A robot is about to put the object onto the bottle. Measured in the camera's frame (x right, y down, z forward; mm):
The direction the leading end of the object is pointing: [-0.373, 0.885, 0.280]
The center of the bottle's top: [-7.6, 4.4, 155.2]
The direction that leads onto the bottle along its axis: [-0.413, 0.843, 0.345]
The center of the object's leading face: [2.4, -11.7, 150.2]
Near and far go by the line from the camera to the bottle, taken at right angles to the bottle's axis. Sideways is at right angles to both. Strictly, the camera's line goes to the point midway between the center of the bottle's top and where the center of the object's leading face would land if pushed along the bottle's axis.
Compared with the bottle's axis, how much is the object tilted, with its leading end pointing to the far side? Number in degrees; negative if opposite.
-4
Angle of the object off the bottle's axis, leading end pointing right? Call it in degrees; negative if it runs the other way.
3
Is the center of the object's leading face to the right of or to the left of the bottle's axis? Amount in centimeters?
right, 0.2 cm
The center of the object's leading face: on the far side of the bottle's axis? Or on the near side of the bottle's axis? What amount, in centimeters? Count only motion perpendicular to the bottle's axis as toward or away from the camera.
far side, 0.2 cm
